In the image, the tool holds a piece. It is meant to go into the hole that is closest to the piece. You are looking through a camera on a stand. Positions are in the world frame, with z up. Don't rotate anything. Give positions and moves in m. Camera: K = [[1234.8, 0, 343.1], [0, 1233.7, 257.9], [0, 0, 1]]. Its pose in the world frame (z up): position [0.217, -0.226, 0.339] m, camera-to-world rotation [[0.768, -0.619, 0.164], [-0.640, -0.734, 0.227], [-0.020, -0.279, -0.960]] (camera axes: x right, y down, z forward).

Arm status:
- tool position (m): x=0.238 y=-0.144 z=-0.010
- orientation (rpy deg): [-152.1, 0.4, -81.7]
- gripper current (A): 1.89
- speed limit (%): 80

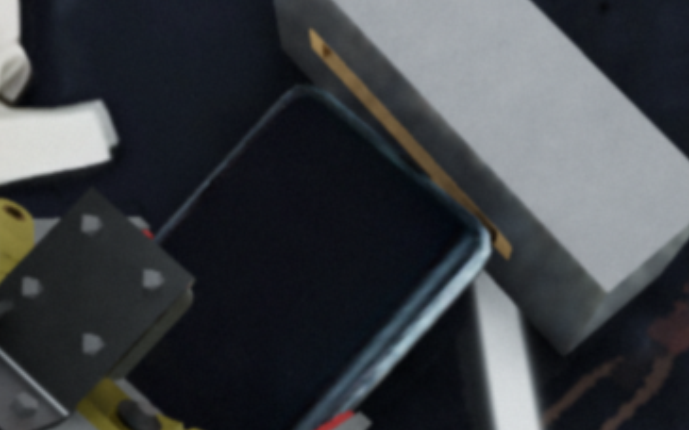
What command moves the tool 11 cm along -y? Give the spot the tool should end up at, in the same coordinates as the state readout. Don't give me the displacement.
x=0.238 y=-0.254 z=-0.010
